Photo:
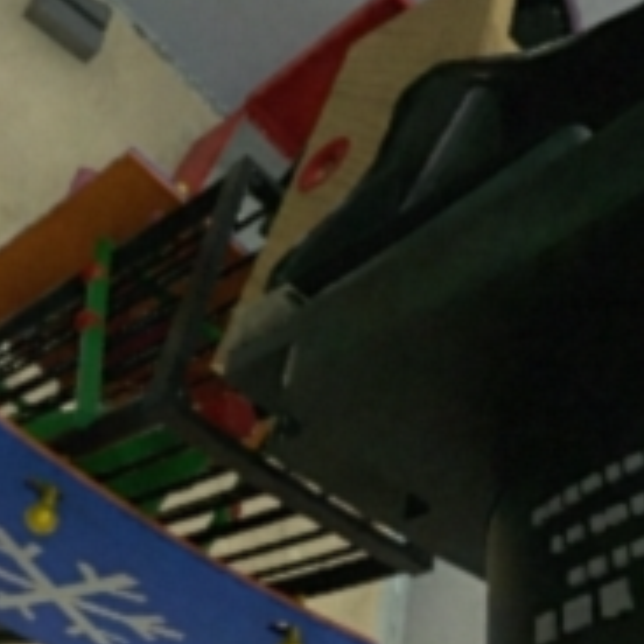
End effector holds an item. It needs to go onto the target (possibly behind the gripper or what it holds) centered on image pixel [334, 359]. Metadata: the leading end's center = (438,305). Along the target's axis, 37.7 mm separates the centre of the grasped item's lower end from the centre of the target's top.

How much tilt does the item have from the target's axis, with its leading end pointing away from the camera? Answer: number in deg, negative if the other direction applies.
10

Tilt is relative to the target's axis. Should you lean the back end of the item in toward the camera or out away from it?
away

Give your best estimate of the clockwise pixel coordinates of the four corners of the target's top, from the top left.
(246,151), (446,326), (435,573), (159,402)

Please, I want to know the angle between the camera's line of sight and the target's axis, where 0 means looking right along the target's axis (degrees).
54

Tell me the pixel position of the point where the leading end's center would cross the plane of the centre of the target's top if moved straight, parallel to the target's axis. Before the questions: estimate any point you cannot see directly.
(332,358)
